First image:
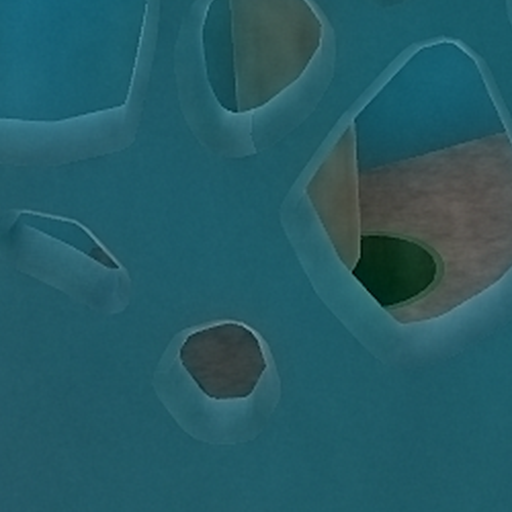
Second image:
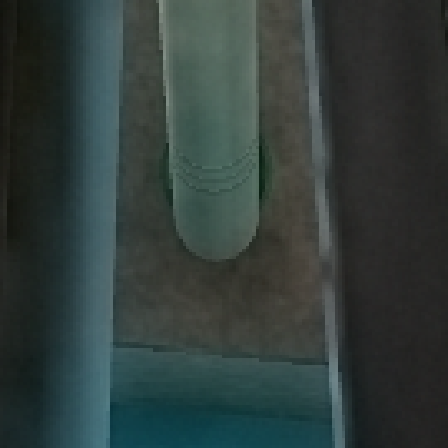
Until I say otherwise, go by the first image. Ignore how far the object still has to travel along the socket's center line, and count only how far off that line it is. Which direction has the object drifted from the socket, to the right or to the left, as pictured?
It has drifted to the left.
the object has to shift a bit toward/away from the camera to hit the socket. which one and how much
away, 1.6 mm
